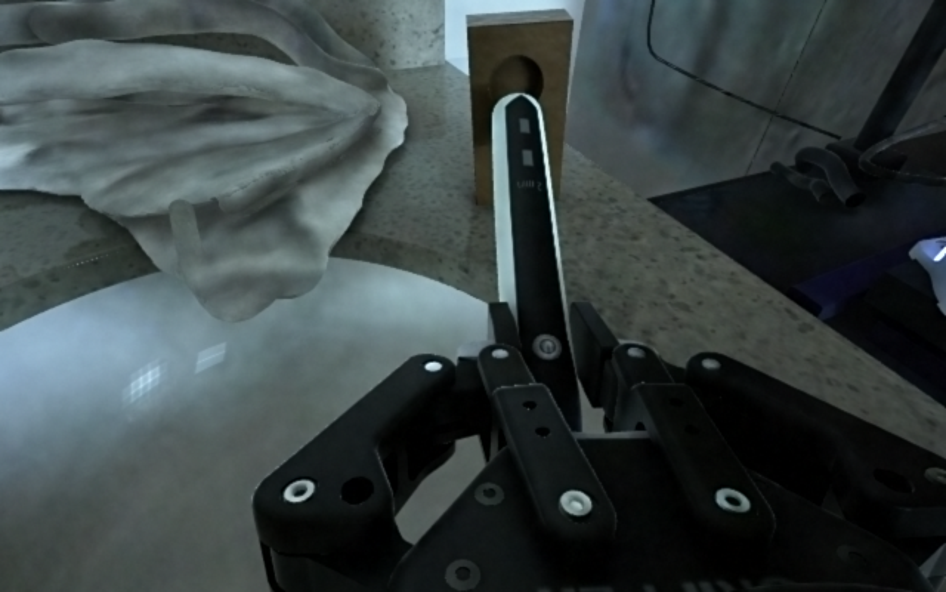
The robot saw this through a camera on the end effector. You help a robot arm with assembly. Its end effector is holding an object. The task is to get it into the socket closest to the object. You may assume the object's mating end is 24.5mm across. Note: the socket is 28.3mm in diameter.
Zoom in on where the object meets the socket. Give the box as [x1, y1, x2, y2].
[400, 20, 640, 260]
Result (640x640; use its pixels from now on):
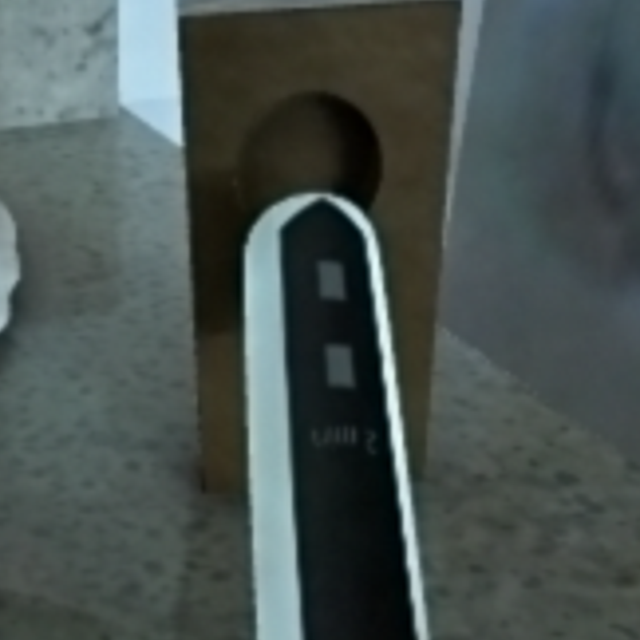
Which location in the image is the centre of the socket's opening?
(308, 173)
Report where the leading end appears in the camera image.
(309, 244)
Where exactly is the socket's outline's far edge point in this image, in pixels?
(327, 244)
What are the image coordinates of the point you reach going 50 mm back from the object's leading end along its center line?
(330, 463)
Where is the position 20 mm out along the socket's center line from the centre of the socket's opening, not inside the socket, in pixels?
(319, 211)
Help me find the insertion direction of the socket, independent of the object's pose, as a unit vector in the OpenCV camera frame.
[-0.03, -0.67, 0.74]
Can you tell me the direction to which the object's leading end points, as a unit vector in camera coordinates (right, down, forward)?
[-0.03, -0.89, 0.46]
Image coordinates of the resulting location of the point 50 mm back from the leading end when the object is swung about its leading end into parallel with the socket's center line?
(341, 370)
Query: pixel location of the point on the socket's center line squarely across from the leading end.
(318, 209)
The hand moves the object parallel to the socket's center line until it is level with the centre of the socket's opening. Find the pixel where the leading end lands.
(299, 206)
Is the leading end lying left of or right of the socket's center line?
Left
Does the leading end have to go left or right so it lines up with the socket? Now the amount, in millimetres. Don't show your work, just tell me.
Right, 3.2 mm
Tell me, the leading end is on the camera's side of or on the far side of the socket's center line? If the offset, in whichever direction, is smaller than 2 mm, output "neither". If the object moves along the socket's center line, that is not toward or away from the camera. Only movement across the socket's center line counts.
Far side
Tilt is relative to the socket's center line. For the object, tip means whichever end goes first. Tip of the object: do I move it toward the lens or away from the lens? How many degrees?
Away from the lens, 19.5°
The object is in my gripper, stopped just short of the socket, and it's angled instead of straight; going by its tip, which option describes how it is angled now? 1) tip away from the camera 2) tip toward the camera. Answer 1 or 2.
2
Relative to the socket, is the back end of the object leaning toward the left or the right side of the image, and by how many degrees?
Toward the left side, 6.4 degrees
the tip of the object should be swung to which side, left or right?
left
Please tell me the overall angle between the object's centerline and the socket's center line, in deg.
20.5 degrees
